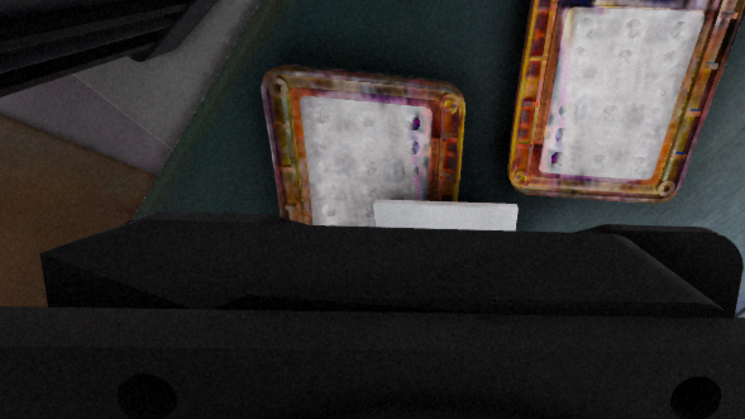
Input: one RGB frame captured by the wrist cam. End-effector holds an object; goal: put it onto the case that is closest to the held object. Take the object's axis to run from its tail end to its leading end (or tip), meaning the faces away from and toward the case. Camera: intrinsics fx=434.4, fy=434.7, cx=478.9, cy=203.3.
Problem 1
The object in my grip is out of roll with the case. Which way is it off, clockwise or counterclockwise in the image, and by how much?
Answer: Counterclockwise, by 2°.

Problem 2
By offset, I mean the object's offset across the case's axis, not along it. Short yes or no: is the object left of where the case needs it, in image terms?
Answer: No

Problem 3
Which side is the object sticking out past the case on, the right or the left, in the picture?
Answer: right

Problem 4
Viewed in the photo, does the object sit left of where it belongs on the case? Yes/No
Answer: No

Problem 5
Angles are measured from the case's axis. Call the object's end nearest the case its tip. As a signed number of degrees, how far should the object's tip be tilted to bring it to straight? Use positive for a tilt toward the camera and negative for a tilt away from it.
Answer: -2°

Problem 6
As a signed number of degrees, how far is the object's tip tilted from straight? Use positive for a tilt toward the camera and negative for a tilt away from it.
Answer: +2°
